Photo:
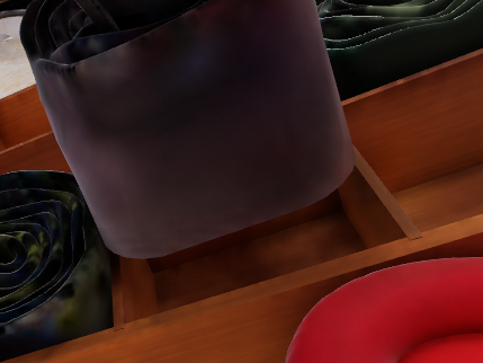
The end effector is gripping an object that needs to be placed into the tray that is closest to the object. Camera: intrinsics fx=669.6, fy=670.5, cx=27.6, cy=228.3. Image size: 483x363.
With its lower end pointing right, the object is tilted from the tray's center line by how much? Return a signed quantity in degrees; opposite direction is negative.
1
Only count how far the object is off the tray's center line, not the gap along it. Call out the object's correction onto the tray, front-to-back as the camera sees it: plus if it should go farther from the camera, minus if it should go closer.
-8.0 mm
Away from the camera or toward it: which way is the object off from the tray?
away
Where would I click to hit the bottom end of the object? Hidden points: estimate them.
x=213, y=172
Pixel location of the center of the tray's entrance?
x=230, y=209
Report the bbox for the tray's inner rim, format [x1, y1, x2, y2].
[114, 115, 407, 324]
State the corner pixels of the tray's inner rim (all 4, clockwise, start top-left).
x=114, y=191, x=318, y=115, x=407, y=236, x=123, y=324
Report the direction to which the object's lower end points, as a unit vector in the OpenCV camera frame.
[0.45, 0.77, 0.45]
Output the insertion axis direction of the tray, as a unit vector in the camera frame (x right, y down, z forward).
[0.43, 0.77, 0.46]
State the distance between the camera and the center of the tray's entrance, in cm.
23.6 cm
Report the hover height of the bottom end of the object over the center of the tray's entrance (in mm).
11.1 mm
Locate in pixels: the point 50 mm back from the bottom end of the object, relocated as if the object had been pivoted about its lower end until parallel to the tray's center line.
x=163, y=39
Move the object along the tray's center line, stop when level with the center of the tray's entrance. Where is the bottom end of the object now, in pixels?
x=222, y=198
